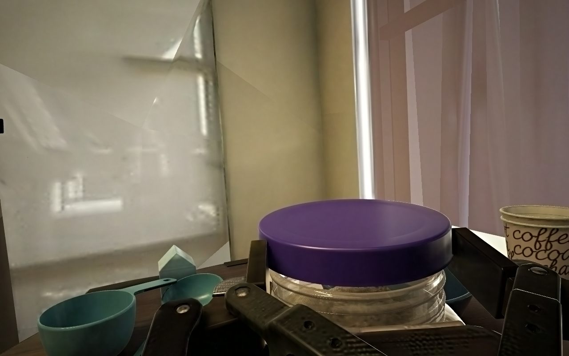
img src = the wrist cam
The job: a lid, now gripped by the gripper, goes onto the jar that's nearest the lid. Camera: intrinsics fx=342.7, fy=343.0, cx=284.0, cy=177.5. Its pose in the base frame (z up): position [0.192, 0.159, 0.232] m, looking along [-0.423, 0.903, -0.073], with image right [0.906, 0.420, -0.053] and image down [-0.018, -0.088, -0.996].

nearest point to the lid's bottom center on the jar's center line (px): (352,244)
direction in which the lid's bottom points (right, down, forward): [0.06, 0.99, 0.14]
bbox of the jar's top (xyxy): [271, 238, 442, 293]

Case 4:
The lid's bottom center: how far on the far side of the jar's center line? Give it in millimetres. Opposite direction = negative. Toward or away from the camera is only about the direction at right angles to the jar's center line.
-1.3
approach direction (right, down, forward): [0.05, 1.00, 0.07]
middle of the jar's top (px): (353,259)
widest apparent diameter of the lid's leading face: 194 px
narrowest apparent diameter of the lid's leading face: 66 px
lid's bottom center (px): (350,245)
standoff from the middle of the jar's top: 7.8 mm

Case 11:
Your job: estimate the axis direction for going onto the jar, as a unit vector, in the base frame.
[0.00, 0.00, -1.00]

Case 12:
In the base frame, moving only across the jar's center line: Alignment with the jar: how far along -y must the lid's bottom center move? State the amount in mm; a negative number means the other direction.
-1.5

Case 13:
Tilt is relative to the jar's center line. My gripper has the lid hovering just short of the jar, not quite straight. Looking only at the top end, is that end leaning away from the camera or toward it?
Toward the camera.

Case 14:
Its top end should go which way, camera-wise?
Away from the camera.

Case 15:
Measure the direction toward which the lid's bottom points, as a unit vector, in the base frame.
[-0.02, 0.06, -1.00]
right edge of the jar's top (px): (442,259)
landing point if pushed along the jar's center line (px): (351,259)
